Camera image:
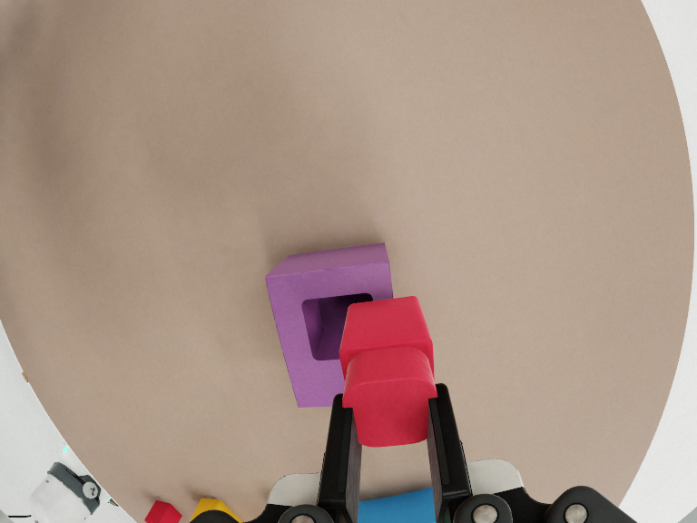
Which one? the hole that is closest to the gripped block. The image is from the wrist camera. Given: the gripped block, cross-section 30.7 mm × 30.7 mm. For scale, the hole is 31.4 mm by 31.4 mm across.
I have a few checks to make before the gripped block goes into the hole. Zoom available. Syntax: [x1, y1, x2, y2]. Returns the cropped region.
[200, 210, 510, 520]
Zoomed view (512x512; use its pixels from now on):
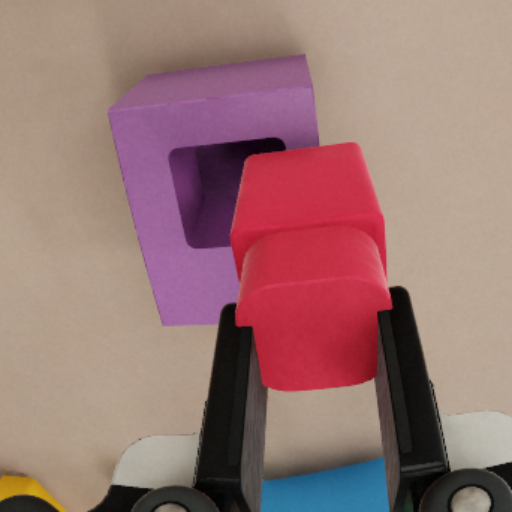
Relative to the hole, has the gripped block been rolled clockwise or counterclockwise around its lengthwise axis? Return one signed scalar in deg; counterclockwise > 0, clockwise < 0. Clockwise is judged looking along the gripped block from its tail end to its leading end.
1
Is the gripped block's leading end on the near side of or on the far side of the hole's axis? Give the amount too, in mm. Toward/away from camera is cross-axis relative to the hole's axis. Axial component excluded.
near side, 0.7 mm
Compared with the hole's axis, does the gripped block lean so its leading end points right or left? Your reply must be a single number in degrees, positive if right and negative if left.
1
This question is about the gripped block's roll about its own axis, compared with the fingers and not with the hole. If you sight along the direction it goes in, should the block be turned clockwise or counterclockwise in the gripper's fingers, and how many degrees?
Clockwise, 2 degrees
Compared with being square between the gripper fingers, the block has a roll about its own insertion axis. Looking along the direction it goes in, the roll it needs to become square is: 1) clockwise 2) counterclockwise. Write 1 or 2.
1
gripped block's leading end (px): [308, 200]
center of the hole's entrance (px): [233, 196]
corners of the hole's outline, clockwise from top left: [166, 149], [284, 135], [297, 240], [188, 249]
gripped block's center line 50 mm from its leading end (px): [315, 322]
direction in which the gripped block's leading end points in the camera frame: [0.08, -0.23, 0.97]
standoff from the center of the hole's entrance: 1.7 mm
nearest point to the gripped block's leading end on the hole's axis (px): [232, 199]
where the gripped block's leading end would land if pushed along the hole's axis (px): [308, 198]
